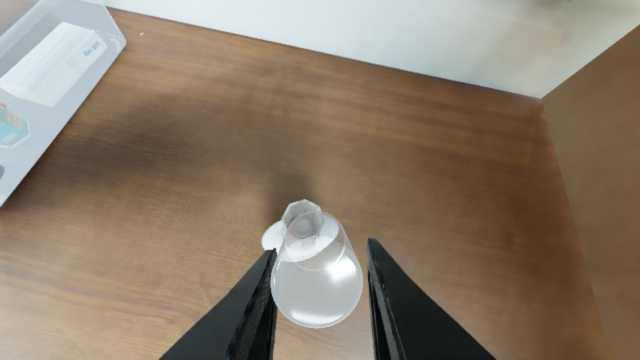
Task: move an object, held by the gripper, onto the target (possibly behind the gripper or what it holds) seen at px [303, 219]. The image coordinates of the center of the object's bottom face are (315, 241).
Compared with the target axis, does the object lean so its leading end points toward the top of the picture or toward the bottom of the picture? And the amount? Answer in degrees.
Up, 24.0°
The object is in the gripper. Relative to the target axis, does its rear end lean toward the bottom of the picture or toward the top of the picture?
Down
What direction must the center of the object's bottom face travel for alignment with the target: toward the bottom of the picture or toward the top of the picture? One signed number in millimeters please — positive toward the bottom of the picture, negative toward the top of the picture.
-14.5
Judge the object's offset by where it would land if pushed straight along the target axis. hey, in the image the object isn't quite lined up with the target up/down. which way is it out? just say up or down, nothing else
down
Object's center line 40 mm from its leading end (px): (316, 275)
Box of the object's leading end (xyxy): [284, 210, 346, 271]
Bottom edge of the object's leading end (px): (315, 271)
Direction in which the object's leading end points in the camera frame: [-0.03, -0.03, 1.00]
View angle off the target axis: 12.6°
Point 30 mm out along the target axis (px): (305, 206)
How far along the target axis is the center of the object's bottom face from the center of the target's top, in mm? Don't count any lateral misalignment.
Hard to tell when looking along the axis: probably 4 to 19 mm. A look from the side would help.
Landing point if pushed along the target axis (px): (313, 244)
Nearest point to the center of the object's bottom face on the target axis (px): (304, 213)
